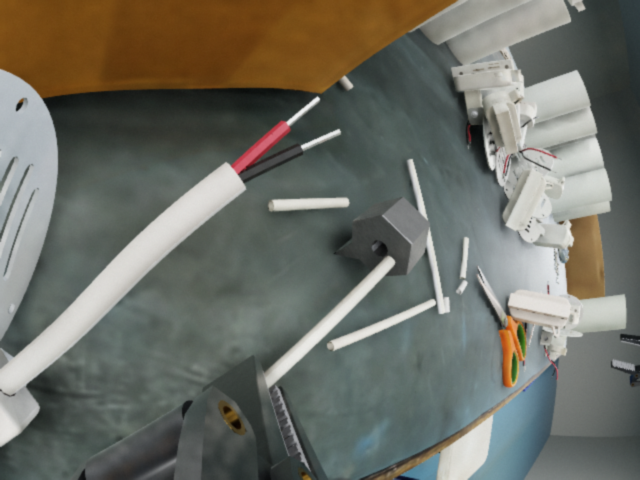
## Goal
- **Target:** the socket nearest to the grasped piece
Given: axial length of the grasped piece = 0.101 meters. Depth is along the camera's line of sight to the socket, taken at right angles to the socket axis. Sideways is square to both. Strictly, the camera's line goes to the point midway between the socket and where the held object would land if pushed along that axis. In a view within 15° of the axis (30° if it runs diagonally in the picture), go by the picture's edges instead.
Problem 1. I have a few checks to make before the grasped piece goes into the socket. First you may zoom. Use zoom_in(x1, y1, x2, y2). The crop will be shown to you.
zoom_in(330, 230, 430, 330)
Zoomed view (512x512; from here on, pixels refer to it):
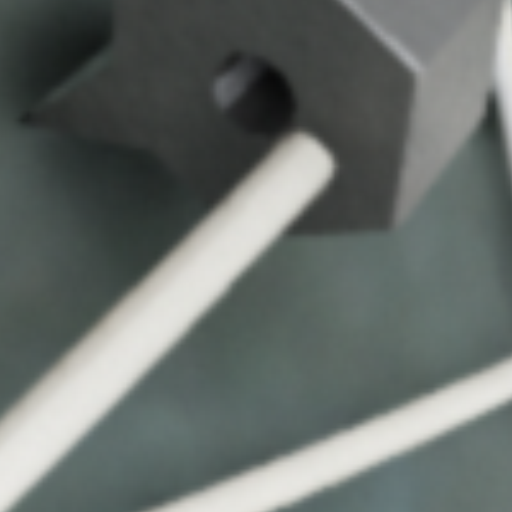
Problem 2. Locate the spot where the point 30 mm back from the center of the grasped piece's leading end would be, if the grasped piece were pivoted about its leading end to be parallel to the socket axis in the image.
(116, 366)
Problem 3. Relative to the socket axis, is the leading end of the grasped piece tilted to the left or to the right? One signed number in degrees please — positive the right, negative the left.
1
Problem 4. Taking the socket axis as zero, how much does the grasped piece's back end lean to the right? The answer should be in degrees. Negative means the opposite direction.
-1
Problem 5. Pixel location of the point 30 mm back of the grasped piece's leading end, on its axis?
(83, 386)
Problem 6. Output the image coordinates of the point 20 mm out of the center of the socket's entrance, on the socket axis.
(128, 219)
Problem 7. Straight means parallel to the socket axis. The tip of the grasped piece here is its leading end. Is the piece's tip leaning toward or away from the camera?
It's leaning toward the camera.
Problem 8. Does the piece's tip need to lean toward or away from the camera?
It needs to lean away from the camera.
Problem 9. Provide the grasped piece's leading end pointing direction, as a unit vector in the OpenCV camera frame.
[0.69, -0.56, 0.46]
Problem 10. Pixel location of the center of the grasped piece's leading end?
(308, 156)
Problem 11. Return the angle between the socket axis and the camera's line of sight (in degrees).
45 degrees
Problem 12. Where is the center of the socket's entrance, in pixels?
(253, 94)
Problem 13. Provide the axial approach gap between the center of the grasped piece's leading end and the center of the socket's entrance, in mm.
1.4 mm
